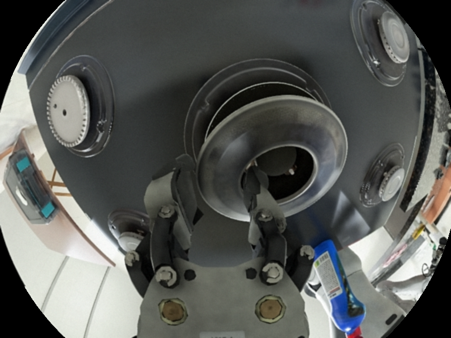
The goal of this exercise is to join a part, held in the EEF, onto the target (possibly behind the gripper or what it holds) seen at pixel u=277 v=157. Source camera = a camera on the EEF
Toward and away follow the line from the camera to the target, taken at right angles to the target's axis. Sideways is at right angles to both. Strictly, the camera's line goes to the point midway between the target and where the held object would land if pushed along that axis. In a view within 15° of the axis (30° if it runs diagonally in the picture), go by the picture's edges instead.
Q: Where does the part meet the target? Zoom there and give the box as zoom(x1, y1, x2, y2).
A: zoom(170, 30, 390, 250)
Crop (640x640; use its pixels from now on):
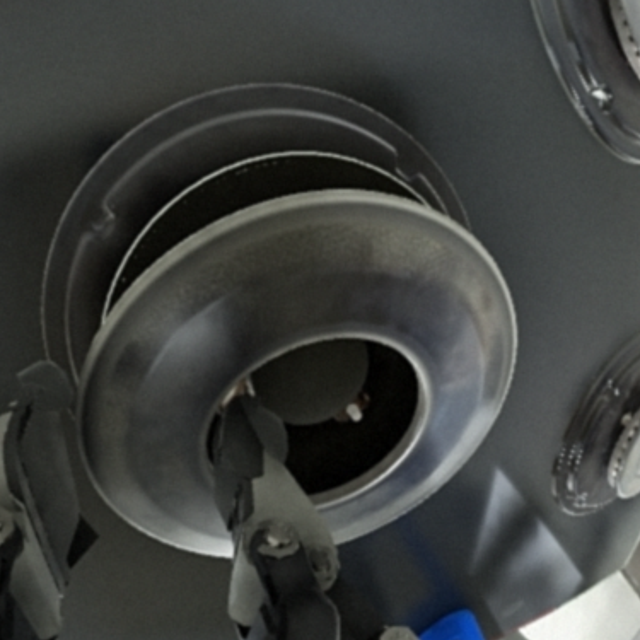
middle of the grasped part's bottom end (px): [317, 426]
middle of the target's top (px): [311, 371]
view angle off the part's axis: 48 deg
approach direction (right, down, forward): [-0.02, -0.48, 0.87]
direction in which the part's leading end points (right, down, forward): [-0.05, -0.65, 0.76]
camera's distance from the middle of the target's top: 15.2 cm
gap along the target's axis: 20.3 mm
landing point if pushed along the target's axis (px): [298, 393]
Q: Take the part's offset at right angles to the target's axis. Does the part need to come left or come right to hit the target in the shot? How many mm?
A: Right, 7.6 mm
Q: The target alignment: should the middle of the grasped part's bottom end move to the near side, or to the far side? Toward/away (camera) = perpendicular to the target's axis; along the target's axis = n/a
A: near side
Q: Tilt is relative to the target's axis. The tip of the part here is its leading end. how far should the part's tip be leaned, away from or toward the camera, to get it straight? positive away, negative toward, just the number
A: +11°
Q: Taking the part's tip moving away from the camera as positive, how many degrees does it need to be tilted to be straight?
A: 11°
